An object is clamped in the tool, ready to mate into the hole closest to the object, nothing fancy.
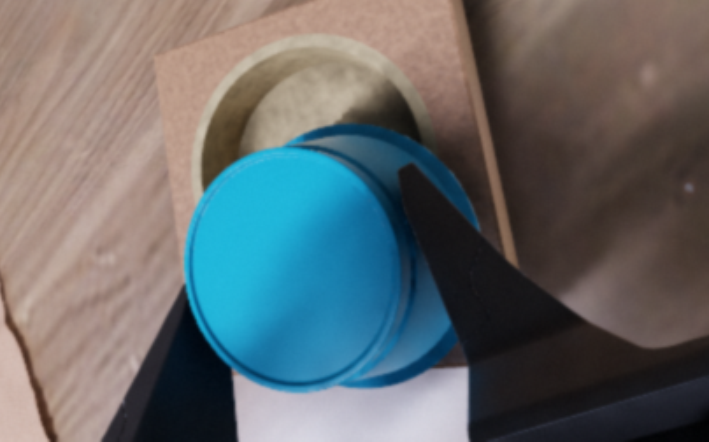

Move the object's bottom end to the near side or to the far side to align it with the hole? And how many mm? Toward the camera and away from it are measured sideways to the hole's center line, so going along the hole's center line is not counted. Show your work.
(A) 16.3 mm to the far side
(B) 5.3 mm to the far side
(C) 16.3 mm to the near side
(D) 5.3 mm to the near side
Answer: Leading end at (347, 252), hole at (301, 166)
Gap along the axis ≈ 9.3 mm
Pushed straight in, it lands at (357, 249)
Its miss has a component of 48.1 px to the near side
Scale that way ≈ 2.95 px/mm
Offset = 48.1 / 2.95 = 16.3 mm
Answer: A
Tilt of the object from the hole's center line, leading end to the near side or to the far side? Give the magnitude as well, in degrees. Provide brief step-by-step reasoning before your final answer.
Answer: If it were straight, the object would be seen about 20° from end-on
It's seen about 21° from end-on
Its tail end leans 21 - 20 = 1° to the far side, so its leading end points to the near side
Answer: 1° to the near side
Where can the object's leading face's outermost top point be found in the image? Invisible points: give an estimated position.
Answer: (336, 125)
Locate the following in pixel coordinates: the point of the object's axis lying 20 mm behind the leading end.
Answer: (320, 258)
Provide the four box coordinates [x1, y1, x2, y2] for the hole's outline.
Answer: [201, 46, 423, 287]
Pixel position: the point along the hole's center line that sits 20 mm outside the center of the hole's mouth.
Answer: (274, 163)
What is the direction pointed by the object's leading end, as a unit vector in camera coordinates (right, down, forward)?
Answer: [0.47, 0.07, 0.88]
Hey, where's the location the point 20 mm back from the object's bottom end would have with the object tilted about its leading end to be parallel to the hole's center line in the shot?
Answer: (322, 260)
